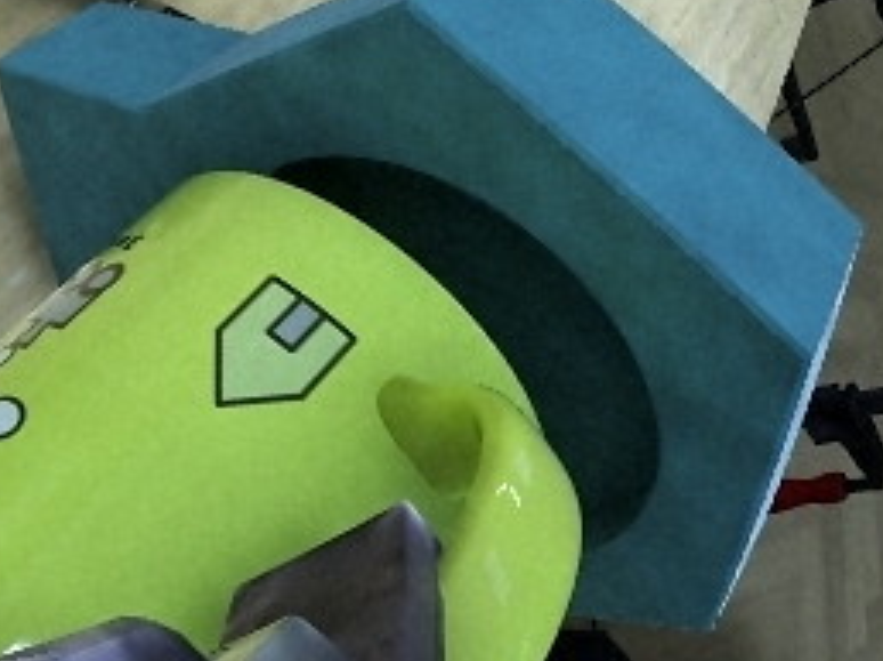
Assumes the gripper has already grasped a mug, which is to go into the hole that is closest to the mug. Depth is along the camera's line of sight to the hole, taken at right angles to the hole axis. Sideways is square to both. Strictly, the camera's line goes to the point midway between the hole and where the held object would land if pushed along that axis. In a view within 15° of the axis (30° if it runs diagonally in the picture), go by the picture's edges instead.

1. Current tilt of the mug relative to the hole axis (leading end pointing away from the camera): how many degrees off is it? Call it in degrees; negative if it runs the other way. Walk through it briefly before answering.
If it were straight, the mug would be seen about 57° from end-on
It's seen about 65° from end-on
Its back end leans 65 - 57 = 8° farther from the camera, so its leading end points closer to the camera
Answer: -8
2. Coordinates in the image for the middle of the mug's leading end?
(343, 364)
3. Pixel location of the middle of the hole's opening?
(420, 380)
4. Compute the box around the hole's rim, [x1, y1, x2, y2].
[223, 155, 657, 557]
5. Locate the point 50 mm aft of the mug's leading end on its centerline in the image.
(147, 574)
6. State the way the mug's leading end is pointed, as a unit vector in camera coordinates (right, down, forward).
[0.62, -0.59, 0.52]
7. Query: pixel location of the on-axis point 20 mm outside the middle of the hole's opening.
(354, 456)
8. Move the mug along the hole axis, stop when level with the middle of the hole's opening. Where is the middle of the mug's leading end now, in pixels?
(361, 345)
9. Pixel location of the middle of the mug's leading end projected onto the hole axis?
(403, 400)
